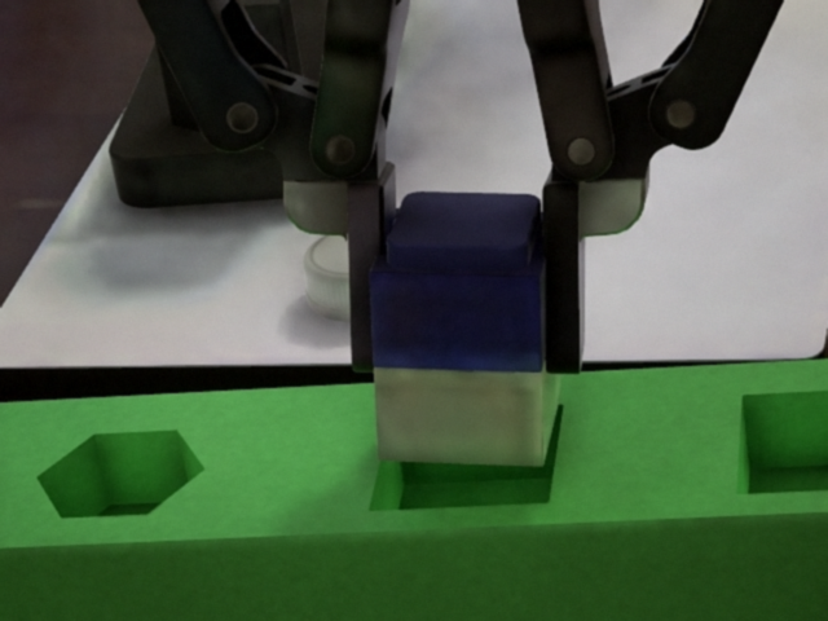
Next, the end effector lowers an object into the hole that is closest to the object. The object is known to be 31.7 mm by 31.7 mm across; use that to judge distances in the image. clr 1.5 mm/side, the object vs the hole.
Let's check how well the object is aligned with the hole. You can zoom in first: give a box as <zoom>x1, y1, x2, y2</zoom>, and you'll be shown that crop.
<zoom>250, 111, 760, 621</zoom>
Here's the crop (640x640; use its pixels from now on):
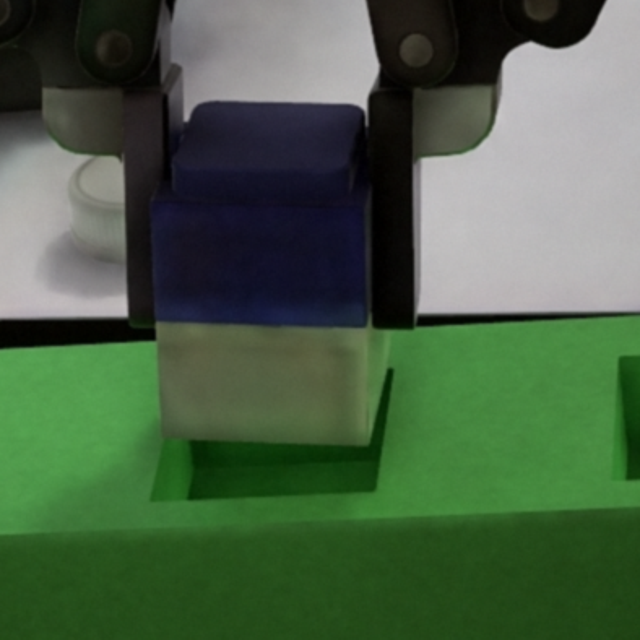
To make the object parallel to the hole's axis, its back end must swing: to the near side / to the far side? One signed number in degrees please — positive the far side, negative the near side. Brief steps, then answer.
If it were straight, the object would be seen about 58° from end-on
It's seen about 64° from end-on
Its back end leans 64 - 58 = 6° to the far side, so its lower end points to the near side
So: -6
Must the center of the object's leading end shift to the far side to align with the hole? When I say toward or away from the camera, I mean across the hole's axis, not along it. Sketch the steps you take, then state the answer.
Lower end at (278, 396), hole at (274, 433)
Gap along the axis ≈ 5.4 mm
Pushed straight in, it lands at (282, 425)
Its miss has a component of 6.1 px to the far side
Scale that way ≈ 3.47 px/mm
Offset = 6.1 / 3.47 = 1.8 mm
So: No
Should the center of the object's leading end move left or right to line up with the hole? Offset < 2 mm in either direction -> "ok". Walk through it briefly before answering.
Lower end at (278, 396), hole at (274, 433)
Gap along the axis ≈ 5.4 mm
Pushed straight in, it lands at (282, 425)
Its miss has a component of 9.7 px right
Scale that way ≈ 6.46 px/mm
Offset = 9.7 / 6.46 = 1.5 mm
So: ok
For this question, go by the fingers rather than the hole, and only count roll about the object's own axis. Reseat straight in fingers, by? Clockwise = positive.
-2°
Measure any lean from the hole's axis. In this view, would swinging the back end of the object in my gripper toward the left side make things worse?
No
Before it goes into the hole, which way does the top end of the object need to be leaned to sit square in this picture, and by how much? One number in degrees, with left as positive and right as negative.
6°
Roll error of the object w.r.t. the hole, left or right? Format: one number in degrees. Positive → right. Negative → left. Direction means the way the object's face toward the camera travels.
-1
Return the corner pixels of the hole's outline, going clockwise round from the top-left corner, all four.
(178, 378), (394, 367), (375, 491), (148, 502)
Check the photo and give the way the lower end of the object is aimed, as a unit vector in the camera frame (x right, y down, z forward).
[0.04, 0.91, 0.41]
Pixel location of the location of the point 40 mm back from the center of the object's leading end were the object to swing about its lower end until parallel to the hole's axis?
(243, 171)
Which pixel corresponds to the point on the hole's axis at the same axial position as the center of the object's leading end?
(269, 404)
